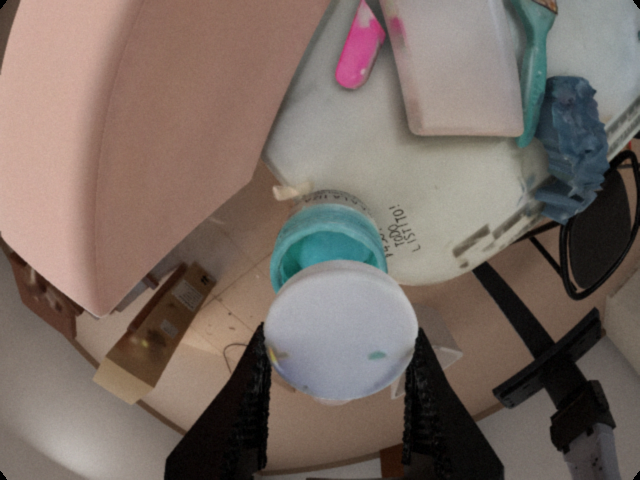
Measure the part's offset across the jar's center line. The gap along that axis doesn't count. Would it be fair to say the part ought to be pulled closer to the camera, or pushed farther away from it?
pulled

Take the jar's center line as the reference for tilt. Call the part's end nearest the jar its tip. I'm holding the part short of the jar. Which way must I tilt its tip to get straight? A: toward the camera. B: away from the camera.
A

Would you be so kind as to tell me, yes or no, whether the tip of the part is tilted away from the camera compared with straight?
Yes

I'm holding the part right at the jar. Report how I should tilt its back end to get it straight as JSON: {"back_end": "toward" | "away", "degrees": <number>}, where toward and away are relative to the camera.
{"back_end": "away", "degrees": 13}

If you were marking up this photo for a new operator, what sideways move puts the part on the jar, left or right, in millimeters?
Left, 6.4 mm
